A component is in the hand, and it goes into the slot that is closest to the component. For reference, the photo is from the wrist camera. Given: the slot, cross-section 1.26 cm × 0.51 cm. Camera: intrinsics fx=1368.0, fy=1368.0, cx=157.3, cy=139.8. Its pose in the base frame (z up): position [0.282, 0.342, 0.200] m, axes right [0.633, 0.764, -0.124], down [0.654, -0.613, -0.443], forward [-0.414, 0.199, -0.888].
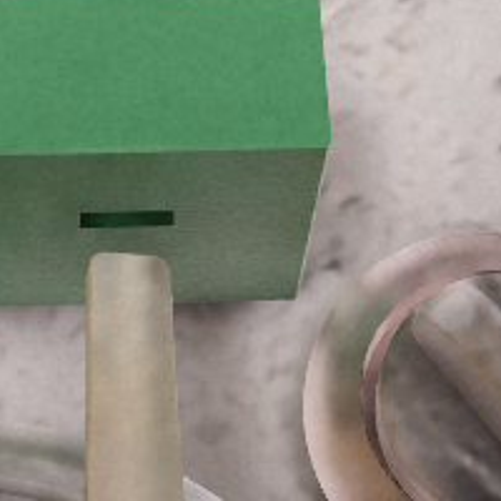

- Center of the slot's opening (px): (126, 219)
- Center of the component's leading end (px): (128, 259)
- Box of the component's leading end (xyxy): [87, 251, 169, 267]
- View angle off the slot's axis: 66.7°
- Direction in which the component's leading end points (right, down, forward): [-0.01, -0.85, 0.52]
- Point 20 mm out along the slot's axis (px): (127, 366)
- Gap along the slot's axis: 6.6 mm
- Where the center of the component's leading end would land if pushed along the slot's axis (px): (127, 212)
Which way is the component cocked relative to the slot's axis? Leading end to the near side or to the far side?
Far side
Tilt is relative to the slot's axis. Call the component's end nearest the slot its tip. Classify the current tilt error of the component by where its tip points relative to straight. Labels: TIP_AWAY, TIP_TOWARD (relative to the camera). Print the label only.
TIP_AWAY
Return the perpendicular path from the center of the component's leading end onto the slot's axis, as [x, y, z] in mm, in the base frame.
[-0.4, -0.4, -2.3]
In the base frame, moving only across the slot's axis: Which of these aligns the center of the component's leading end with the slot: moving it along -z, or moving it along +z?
-z
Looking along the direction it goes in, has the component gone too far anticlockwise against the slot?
No
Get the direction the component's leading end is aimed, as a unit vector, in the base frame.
[-0.78, 0.62, -0.08]
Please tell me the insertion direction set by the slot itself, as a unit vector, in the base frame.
[-0.78, 0.62, 0.00]
